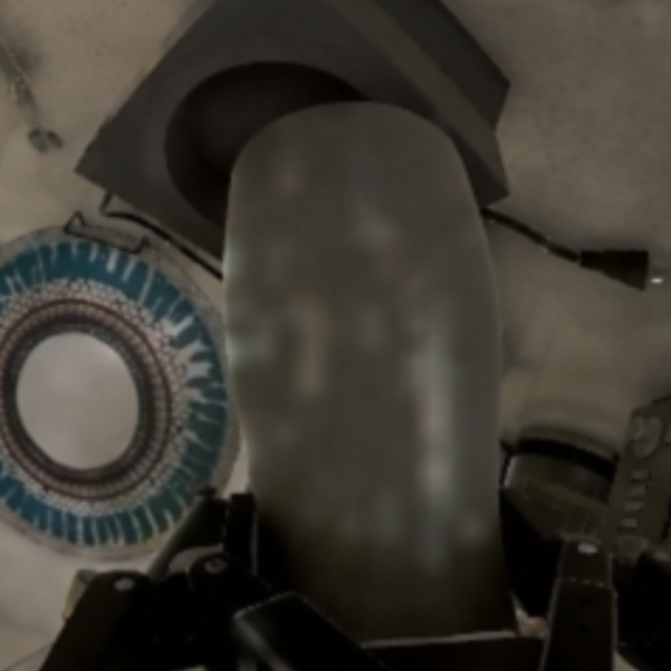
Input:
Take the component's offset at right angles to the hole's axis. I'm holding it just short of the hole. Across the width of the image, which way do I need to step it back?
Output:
To the left.
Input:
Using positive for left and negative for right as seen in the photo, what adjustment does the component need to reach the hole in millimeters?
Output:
+24.8 mm
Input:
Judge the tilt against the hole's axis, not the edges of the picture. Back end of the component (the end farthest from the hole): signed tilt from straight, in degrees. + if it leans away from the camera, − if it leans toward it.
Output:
13°
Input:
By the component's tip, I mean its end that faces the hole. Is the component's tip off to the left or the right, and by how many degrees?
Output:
The left, 10°
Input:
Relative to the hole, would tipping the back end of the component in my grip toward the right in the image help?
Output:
No
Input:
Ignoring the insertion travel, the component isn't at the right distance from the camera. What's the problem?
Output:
It's too close to the camera.
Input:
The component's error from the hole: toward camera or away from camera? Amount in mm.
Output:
Toward camera, 5.3 mm.
